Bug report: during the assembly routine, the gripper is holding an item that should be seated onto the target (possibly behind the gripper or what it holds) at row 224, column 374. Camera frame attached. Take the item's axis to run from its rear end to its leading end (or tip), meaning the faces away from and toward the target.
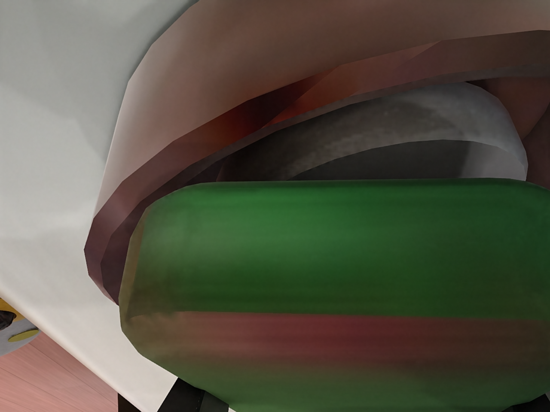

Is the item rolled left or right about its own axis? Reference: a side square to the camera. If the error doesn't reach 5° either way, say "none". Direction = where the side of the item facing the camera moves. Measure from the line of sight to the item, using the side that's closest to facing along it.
none

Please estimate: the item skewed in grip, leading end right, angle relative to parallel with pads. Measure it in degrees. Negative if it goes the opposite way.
0

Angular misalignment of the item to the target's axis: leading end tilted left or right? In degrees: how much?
13° right
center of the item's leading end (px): [355, 299]
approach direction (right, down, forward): [-0.16, -0.88, 0.45]
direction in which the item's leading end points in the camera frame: [0.06, -0.89, 0.45]
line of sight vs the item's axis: 73°
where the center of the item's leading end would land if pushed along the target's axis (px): [339, 233]
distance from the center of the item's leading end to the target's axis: 6 mm
